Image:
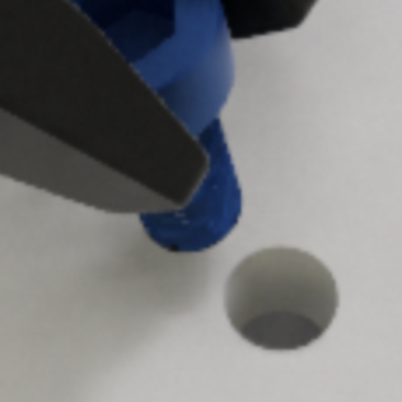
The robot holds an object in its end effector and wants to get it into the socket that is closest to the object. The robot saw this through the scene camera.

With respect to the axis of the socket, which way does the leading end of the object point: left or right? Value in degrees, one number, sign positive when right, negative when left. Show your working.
Leading end at [192, 209]
20 mm back along its center line: [146, 78]
If it were straight, that would be at [179, 89]
The difference has a component of 33.4 px left
At about 14.2 px/mm, that's 33.4 / 14.2 = 2.4 mm
Its tail end leans asin(2.4 / 20) = 7° that way, so its leading end points right
So: 7

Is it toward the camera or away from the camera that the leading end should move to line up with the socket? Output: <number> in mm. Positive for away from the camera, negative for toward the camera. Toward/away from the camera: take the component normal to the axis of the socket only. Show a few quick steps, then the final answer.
Leading end at [192, 209], socket at [280, 297]
Gap along the axis ≈ 5.9 mm
Pushed straight in, it lands at [195, 239]
Its miss has a component of 62.9 px away from the camera
Scale that way ≈ 11.16 px/mm
Offset = 62.9 / 11.16 = 5.6 mm
So: -5.6

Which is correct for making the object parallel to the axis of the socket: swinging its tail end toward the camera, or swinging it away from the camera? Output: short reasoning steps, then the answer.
Leading end at [192, 209]
20 mm back along its center line: [146, 78]
If it were straight, that would be at [179, 89]
The difference has a component of 14.6 px away from the camera
At about 12.39 px/mm, that's 14.6 / 12.39 = 1.2 mm
Its tail end leans asin(1.2 / 20) = 3° that way, so its leading end points toward the camera
So: Toward
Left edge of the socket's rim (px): [224, 300]
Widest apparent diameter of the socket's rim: 112 px
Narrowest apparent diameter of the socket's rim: 101 px
